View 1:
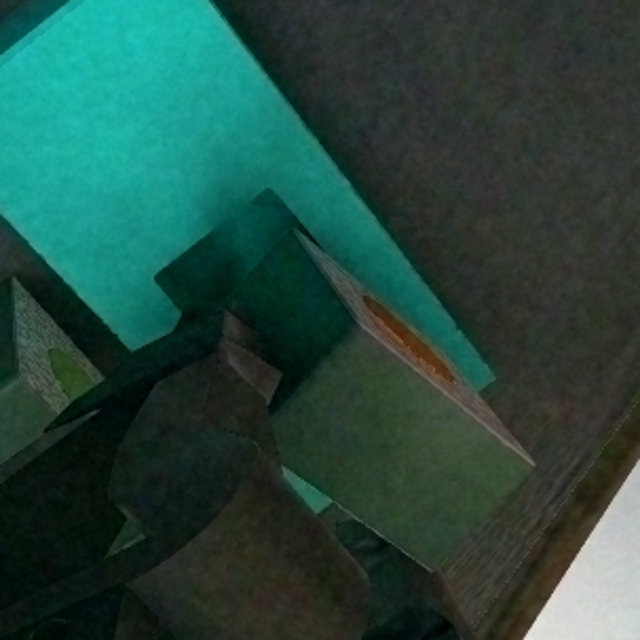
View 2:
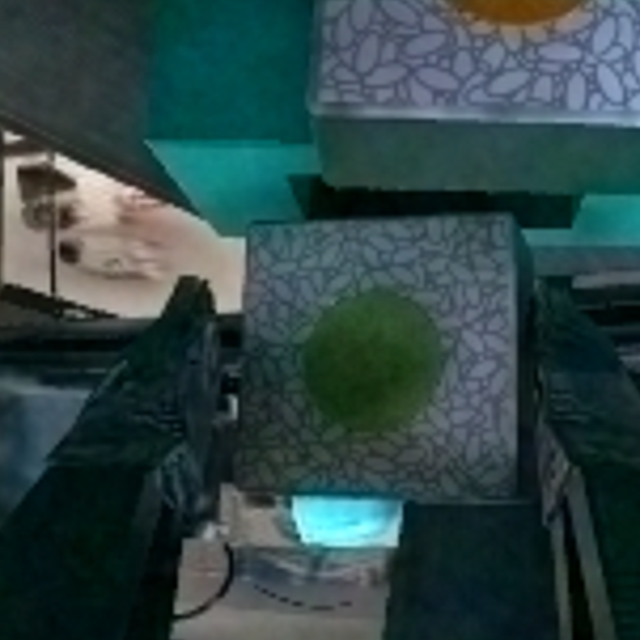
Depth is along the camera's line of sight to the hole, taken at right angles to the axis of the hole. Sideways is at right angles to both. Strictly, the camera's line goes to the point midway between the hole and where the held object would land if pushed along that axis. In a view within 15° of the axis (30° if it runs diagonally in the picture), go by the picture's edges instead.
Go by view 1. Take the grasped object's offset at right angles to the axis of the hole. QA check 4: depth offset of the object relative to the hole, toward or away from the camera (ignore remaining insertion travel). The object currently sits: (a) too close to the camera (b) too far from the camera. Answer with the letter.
b

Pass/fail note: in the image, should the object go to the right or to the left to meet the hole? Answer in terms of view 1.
To the left

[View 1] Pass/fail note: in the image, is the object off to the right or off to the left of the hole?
Off to the right

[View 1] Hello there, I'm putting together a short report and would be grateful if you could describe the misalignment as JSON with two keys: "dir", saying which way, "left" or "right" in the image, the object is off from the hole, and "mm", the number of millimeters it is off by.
{"dir": "right", "mm": 4.7}

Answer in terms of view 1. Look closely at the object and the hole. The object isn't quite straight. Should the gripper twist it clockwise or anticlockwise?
clockwise

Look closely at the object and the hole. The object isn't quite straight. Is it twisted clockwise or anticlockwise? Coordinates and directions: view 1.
anticlockwise

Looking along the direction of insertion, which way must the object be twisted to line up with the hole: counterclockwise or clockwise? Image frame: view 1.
clockwise

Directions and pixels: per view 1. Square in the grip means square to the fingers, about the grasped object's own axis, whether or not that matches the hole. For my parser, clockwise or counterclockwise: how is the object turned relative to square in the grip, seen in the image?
counterclockwise

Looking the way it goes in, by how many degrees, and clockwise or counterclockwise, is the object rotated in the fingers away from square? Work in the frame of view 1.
It's rotated 13° counterclockwise away from square.
